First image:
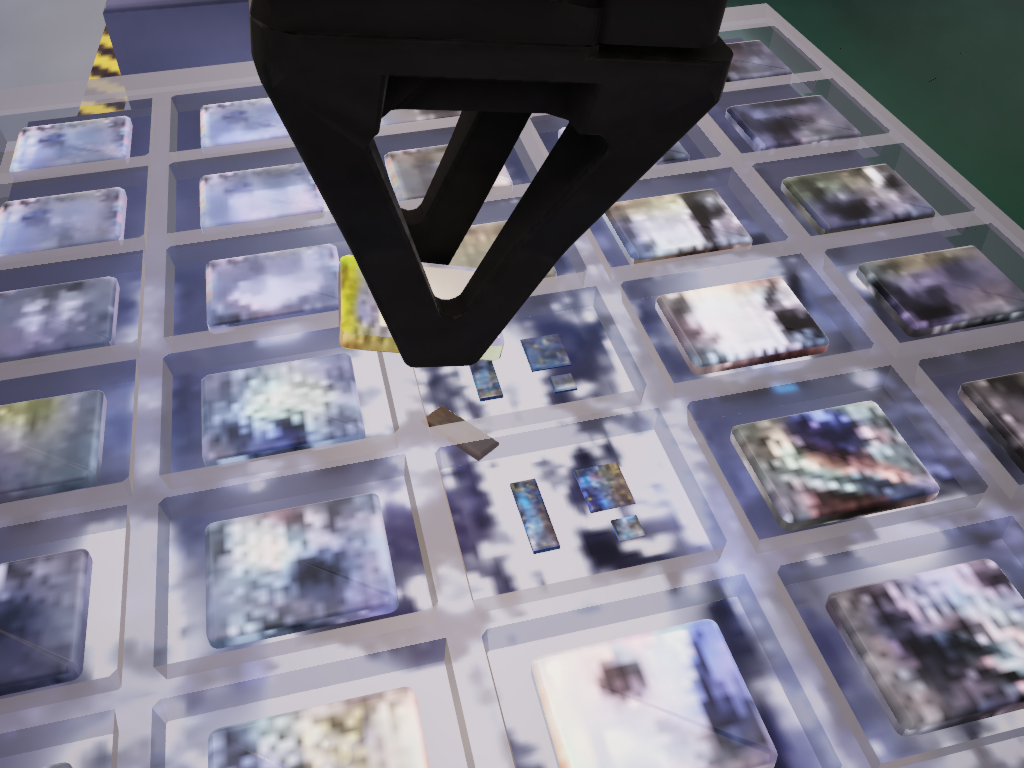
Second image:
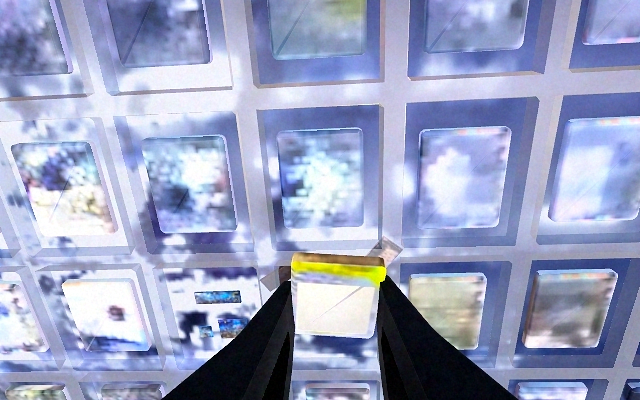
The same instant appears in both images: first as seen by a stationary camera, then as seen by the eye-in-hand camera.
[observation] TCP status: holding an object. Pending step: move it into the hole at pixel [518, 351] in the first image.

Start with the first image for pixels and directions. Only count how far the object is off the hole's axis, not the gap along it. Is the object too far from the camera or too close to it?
Too close to the camera, by 1.0 mm.
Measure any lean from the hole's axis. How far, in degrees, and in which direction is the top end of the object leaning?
13° to the right
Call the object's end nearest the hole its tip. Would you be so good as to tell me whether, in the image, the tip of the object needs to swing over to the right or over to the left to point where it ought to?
It needs to swing 13° over to the right.
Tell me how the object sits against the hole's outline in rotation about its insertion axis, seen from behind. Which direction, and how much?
Clockwise, 6 degrees
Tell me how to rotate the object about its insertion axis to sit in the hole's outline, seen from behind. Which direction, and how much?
Counterclockwise, 6 degrees
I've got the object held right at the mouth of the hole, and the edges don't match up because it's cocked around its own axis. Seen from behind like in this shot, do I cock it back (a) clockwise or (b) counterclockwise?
b
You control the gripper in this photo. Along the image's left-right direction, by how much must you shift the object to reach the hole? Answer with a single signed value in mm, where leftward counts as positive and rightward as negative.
-21.1 mm
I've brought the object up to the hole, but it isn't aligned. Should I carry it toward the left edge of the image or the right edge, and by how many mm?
The right edge, 21.1 mm
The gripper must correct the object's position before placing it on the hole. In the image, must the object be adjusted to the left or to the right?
To the right
